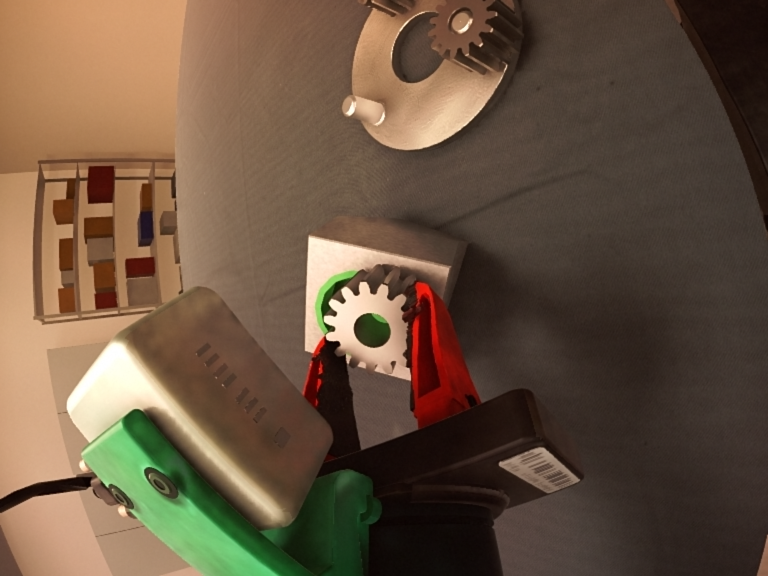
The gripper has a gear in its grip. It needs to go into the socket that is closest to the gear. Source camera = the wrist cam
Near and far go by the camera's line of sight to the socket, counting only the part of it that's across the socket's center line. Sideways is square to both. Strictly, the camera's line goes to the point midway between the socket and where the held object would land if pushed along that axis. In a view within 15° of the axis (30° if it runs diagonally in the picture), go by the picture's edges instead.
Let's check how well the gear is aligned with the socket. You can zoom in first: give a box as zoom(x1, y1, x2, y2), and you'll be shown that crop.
zoom(270, 180, 530, 440)
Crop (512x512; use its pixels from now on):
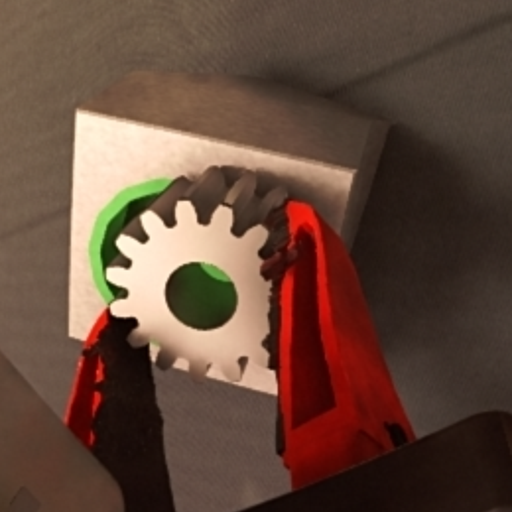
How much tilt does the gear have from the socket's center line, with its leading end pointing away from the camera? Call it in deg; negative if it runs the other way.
7
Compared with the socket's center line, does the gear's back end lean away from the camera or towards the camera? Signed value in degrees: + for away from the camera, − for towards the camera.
-7
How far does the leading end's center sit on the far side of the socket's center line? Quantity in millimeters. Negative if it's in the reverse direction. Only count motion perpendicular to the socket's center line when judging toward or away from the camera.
-14.3
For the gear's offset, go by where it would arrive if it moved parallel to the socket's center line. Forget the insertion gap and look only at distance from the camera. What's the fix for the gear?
Move it away from the camera.
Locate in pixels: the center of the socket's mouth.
(180, 272)
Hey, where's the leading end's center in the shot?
(227, 251)
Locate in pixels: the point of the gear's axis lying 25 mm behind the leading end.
(201, 295)
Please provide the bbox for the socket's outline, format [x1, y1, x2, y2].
[100, 191, 265, 344]
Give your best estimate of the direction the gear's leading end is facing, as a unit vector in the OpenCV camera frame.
[0.22, -0.32, 0.92]
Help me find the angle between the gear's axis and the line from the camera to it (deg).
25°
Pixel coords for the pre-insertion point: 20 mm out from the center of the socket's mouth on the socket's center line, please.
(153, 314)
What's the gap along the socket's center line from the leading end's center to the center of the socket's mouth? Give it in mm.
3.1 mm
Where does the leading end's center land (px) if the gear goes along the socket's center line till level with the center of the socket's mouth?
(230, 245)
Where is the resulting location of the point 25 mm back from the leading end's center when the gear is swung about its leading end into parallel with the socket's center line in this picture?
(195, 305)
